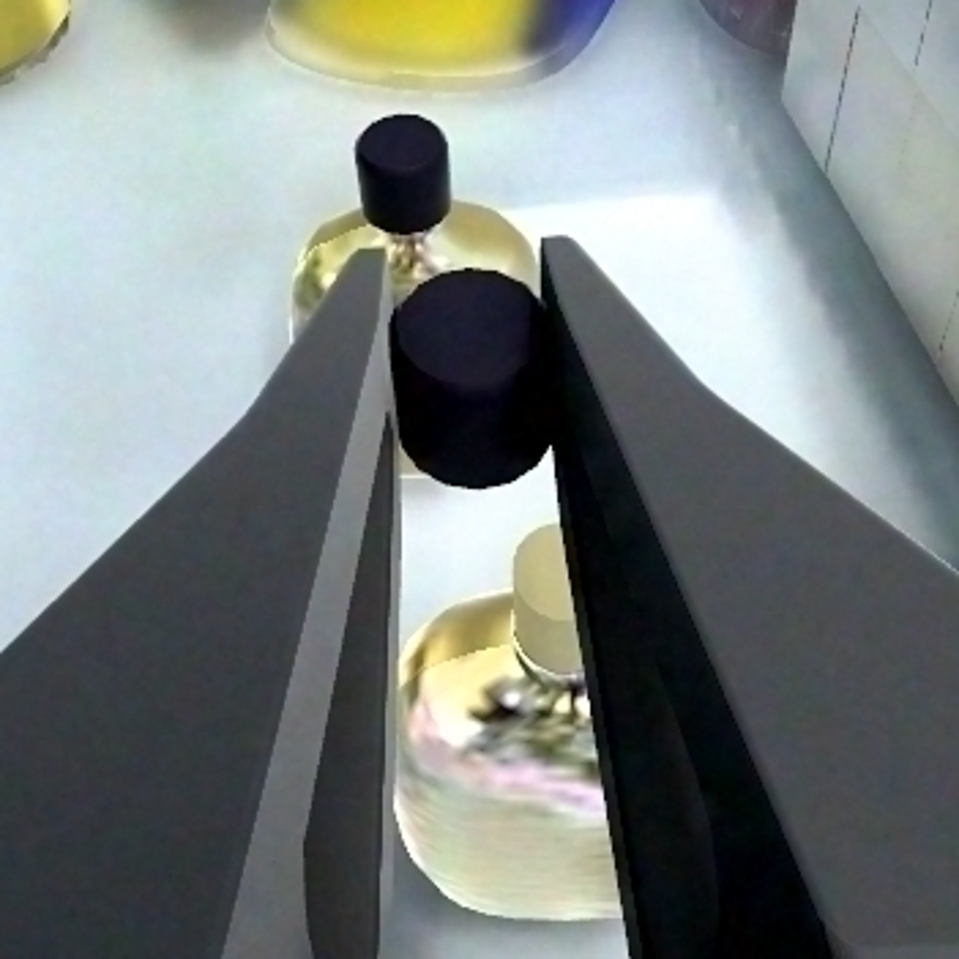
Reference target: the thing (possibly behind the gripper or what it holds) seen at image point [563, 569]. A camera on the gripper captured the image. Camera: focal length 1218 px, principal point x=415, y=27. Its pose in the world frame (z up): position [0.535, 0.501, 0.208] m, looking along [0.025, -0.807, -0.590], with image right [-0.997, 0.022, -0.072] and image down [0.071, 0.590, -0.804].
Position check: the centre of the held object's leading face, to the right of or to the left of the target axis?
Left

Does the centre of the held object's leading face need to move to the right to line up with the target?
Yes

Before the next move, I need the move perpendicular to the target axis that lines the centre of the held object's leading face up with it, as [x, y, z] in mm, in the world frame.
[-8.7, -2.7, 0.0]

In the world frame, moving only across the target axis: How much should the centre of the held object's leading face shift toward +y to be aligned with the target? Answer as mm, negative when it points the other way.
-3

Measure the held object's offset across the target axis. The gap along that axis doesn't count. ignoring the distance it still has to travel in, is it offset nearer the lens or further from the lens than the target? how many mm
nearer the lens, 3 mm

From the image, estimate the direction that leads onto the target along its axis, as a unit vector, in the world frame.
[0.00, 0.00, -1.00]
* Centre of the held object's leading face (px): x=476, y=422
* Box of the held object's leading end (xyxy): [396, 357, 556, 493]
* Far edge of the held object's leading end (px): x=476, y=357
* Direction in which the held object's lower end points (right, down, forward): [0.07, 0.81, 0.58]
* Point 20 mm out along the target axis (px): x=563, y=464
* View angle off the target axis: 30°
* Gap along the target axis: 32 mm
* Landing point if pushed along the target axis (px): x=488, y=597
